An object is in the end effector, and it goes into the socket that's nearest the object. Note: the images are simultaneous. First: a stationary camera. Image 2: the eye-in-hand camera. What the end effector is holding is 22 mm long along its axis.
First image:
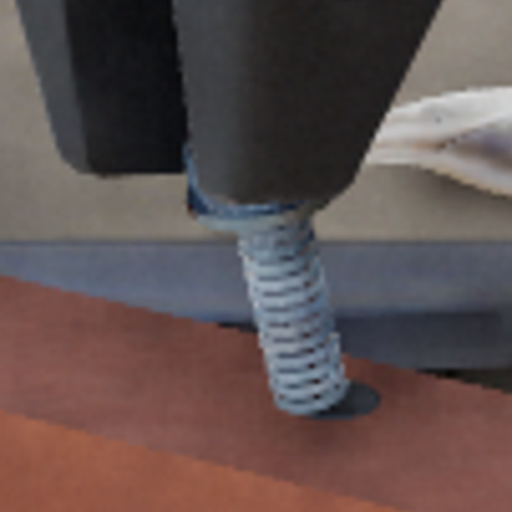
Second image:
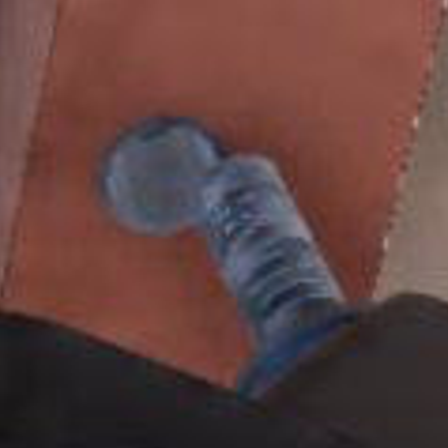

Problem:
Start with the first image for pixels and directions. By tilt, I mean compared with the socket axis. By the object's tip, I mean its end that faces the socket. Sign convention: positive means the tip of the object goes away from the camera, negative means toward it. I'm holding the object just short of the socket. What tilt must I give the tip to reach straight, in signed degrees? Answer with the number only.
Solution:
-6
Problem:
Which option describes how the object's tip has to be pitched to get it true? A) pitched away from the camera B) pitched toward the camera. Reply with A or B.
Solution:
B
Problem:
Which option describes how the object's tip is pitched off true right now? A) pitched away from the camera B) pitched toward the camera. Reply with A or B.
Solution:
A
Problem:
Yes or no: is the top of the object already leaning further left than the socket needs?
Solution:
yes
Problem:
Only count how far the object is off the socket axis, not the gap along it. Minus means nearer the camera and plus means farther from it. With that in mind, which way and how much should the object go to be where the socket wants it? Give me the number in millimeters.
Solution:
+4 mm
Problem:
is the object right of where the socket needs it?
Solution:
no
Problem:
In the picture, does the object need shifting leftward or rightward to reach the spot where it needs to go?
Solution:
It needs shifting rightward.
